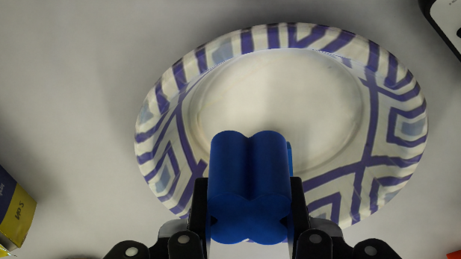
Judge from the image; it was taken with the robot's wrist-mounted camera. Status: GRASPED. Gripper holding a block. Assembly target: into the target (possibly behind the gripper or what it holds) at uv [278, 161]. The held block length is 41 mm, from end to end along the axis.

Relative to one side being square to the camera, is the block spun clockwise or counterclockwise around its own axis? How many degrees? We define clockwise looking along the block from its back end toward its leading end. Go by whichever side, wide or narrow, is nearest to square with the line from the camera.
clockwise, 2°
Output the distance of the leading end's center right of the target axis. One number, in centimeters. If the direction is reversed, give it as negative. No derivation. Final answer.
-1.5
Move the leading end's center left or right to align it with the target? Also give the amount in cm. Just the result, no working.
right, 1.5 cm
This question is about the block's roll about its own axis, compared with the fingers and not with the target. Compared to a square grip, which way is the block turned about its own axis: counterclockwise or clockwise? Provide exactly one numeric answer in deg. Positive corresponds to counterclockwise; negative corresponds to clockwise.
0
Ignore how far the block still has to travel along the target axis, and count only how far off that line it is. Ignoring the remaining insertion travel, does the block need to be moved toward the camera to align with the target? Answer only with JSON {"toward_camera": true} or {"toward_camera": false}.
{"toward_camera": false}
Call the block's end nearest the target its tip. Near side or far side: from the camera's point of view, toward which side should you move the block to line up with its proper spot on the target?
Far side
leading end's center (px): (248, 157)
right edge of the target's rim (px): (408, 151)
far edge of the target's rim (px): (282, 237)
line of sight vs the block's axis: 44°
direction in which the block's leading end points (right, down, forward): [0.02, -0.70, 0.72]
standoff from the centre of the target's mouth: 0.8 cm
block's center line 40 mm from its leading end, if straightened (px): (250, 221)
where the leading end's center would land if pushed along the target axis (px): (247, 147)
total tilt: 1°
